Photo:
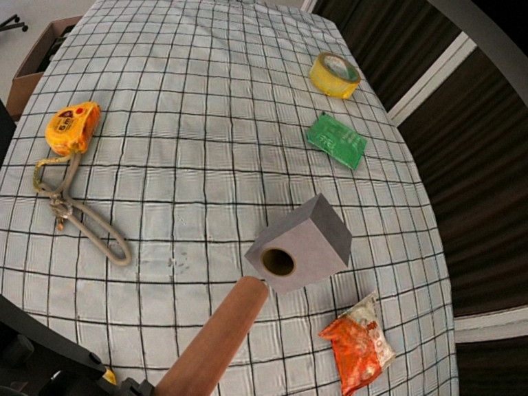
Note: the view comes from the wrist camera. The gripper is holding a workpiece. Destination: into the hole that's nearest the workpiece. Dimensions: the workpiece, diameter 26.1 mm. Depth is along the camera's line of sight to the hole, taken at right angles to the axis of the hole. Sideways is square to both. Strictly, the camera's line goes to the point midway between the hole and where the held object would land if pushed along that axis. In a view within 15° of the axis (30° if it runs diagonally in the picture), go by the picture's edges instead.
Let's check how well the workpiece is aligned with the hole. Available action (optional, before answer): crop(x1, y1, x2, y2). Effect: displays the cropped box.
crop(180, 230, 340, 390)
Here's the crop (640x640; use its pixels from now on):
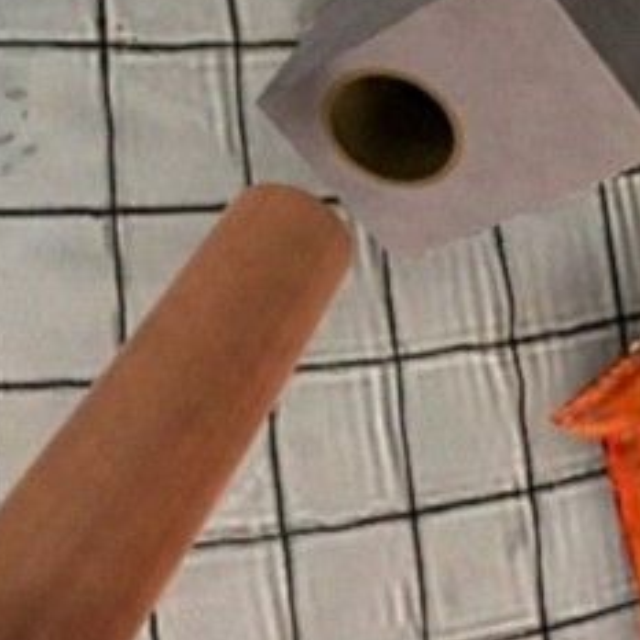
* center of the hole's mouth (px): (390,130)
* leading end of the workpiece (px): (291,233)
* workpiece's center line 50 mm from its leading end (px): (169,420)
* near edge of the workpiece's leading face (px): (315,191)
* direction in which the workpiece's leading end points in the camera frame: [0.35, -0.33, 0.87]
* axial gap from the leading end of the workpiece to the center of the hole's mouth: 0.0309 m
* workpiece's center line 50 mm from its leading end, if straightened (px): (167,428)
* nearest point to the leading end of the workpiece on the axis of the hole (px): (337,225)
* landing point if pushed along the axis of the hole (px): (348,140)

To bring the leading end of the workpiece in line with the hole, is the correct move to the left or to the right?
right

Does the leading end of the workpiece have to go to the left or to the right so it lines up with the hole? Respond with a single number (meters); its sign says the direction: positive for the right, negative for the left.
0.0066

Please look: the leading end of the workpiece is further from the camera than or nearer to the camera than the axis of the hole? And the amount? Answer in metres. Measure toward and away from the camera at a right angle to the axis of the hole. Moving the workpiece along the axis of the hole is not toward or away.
further, 0.0086 m

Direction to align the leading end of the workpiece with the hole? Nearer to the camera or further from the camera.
nearer

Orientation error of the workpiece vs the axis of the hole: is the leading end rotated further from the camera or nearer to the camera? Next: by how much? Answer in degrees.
further, 3°

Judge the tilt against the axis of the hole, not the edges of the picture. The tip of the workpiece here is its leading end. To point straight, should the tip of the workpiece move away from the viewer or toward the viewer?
toward
